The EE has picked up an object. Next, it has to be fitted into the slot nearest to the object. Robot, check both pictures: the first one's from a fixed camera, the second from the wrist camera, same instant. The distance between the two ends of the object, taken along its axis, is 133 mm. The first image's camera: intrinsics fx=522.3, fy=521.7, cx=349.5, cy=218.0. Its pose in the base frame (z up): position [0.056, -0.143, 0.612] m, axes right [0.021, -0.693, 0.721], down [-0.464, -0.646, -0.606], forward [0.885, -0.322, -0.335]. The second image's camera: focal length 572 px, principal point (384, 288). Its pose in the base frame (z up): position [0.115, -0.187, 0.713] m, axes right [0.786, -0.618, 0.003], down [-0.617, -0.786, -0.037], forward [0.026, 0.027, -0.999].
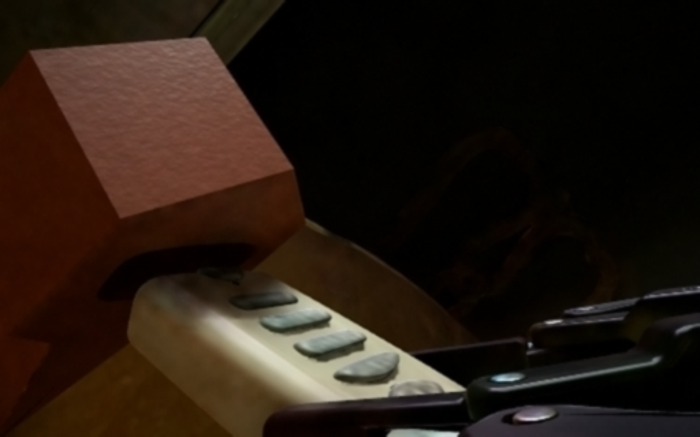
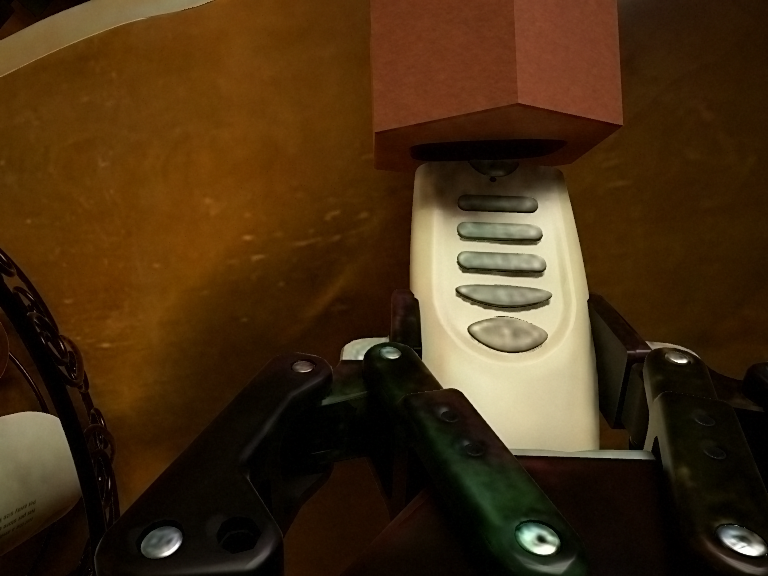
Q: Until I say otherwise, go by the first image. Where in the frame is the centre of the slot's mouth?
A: (185, 270)

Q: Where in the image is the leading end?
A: (200, 302)

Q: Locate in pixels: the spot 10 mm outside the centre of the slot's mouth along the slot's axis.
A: (203, 301)

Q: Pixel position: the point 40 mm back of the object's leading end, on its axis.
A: (315, 383)

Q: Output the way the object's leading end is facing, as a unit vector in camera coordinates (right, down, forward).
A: [-0.80, -0.40, 0.45]

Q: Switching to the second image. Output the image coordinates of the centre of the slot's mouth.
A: (485, 150)

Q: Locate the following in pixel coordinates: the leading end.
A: (486, 180)

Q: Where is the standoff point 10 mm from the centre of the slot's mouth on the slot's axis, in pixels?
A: (486, 180)

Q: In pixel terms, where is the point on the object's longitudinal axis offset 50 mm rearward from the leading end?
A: (496, 312)

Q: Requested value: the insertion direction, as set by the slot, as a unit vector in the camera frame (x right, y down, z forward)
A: [-0.03, -1.00, 0.04]

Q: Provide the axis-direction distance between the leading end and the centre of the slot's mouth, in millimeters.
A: 10 mm

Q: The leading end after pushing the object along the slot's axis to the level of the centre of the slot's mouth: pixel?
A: (485, 151)

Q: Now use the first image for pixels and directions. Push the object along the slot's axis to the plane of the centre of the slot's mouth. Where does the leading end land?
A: (183, 272)

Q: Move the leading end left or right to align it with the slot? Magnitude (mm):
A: Right, 1 mm

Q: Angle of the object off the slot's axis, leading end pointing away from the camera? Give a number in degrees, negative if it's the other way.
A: 22

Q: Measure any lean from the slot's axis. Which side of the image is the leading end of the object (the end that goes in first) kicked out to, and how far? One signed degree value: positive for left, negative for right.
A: 19°

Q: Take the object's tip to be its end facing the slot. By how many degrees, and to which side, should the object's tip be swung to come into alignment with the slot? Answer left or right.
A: 19 degrees, right

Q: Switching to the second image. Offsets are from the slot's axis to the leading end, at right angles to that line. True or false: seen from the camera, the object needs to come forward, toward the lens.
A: True

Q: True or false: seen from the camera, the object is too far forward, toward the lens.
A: False
